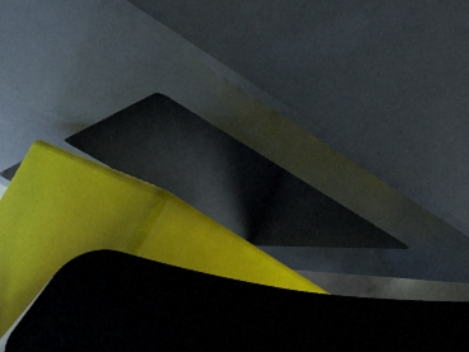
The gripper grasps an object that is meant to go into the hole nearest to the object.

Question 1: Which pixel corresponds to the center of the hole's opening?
(215, 187)

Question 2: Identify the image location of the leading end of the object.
(187, 218)

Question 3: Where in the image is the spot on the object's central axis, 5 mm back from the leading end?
(165, 257)

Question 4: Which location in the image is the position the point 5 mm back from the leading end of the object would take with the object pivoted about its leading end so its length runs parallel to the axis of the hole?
(169, 258)

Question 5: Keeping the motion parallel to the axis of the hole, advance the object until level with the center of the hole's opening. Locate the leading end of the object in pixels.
(203, 181)

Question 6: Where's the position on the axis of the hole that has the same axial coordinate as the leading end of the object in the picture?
(199, 224)

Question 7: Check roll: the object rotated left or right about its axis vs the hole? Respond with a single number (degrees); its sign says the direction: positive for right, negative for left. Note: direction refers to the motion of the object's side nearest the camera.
+15

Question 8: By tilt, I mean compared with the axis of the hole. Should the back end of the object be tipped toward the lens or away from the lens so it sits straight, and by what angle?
Toward the lens, 9°

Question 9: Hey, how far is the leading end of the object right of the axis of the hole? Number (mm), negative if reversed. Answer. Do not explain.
-2

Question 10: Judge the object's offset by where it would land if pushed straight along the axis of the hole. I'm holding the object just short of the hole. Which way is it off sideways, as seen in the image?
Left.
